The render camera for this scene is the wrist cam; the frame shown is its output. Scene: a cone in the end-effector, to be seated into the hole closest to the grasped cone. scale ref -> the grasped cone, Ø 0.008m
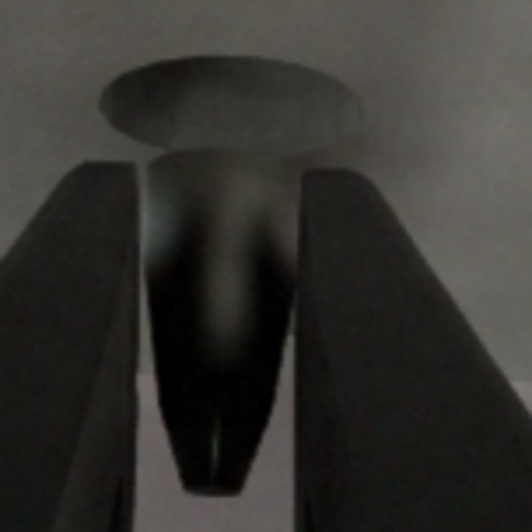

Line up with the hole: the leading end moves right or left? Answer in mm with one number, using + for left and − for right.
-0.2

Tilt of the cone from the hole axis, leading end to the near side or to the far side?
near side

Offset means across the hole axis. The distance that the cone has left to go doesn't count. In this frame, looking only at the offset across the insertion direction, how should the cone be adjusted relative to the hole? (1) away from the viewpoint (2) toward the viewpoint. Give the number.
2

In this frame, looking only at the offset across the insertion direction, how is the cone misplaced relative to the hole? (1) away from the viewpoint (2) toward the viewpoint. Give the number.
1
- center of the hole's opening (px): [231, 109]
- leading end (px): [224, 165]
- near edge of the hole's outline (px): [233, 54]
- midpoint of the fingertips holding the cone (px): [218, 264]
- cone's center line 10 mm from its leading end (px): [217, 365]
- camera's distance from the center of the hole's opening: 11.6 cm
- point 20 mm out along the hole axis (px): [216, 528]
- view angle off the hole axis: 67°
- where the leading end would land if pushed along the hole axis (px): [225, 149]
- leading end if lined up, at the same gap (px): [230, 126]
